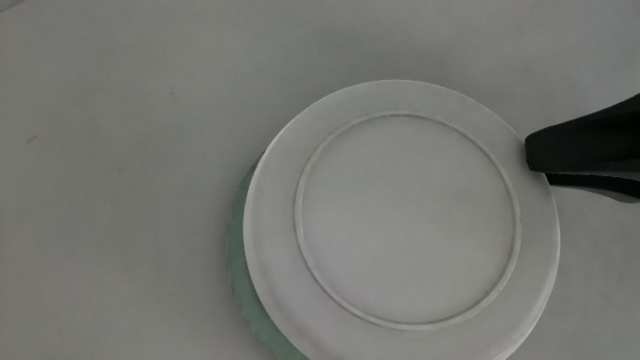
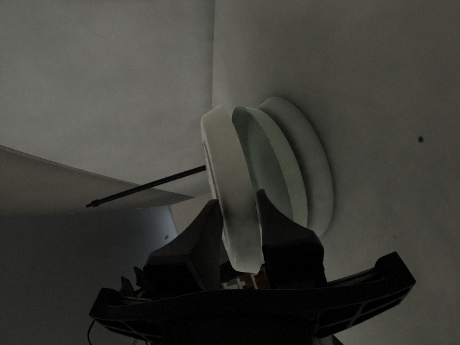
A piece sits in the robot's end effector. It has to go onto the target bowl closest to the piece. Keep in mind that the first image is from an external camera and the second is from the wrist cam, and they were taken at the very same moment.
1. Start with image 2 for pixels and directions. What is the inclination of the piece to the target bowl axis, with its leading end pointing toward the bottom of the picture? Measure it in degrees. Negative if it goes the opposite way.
6
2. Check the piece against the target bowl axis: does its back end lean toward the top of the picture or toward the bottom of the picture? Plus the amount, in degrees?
6° up
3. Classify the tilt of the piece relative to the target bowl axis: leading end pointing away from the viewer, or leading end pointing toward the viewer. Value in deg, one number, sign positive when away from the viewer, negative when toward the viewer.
1
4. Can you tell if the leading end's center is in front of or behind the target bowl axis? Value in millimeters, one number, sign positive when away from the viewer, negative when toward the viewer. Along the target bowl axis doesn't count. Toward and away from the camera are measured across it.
-17.3
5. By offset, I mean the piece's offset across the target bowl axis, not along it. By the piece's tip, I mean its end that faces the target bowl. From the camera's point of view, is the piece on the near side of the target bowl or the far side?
The near side.
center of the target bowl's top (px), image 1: [366, 240]
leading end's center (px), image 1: [399, 220]
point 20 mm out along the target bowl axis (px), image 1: [371, 237]
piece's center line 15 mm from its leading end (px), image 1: [404, 214]
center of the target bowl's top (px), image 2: [256, 182]
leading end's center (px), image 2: [233, 190]
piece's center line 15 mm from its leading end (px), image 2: [220, 193]
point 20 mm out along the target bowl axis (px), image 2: [240, 187]
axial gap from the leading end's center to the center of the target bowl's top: 31.4 mm
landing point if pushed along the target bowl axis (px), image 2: [259, 181]
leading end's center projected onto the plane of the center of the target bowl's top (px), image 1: [388, 227]
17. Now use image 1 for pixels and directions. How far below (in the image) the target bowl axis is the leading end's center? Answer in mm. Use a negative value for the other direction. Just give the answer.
-9.0
